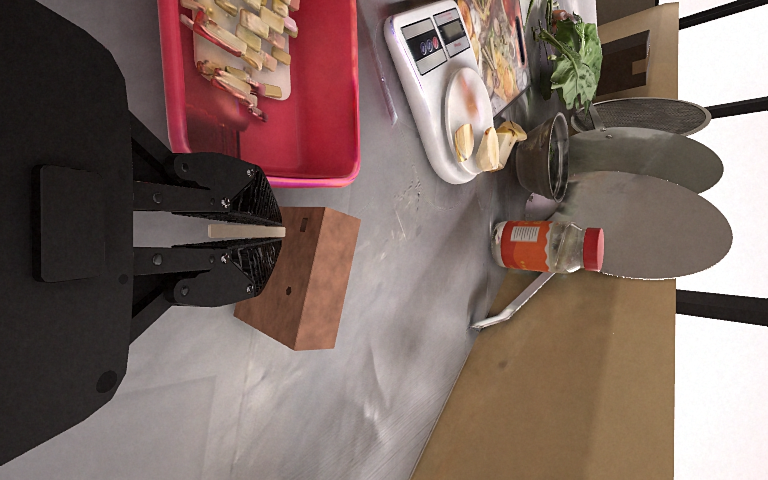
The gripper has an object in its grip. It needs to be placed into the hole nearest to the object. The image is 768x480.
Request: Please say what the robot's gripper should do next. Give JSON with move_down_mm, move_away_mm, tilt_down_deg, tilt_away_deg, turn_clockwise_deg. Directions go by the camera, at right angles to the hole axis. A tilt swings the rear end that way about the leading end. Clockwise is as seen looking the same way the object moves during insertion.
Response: {"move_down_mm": -7.9, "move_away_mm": -3.4, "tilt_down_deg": -12, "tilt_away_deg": 3, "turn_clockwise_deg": 1}

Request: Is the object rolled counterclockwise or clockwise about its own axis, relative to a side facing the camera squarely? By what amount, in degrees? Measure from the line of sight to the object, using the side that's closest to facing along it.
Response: Can't tell exactly from this view: somewhere between 11 degrees clockwise and 28 degrees counterclockwise. I'd look again from closer, or from another side.

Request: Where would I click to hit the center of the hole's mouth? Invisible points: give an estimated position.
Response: x=303, y=224

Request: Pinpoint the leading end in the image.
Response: x=284, y=231

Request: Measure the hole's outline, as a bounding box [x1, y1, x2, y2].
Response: [299, 217, 307, 232]

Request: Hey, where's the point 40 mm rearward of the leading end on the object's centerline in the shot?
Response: x=220, y=230

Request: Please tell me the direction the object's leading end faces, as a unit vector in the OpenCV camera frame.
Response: [0.65, -0.01, 0.76]

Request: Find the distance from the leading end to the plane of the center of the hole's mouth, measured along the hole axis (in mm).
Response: 10.6 mm

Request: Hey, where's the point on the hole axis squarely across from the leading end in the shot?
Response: x=290, y=220

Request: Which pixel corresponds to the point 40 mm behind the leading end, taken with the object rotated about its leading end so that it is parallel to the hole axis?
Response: x=221, y=215
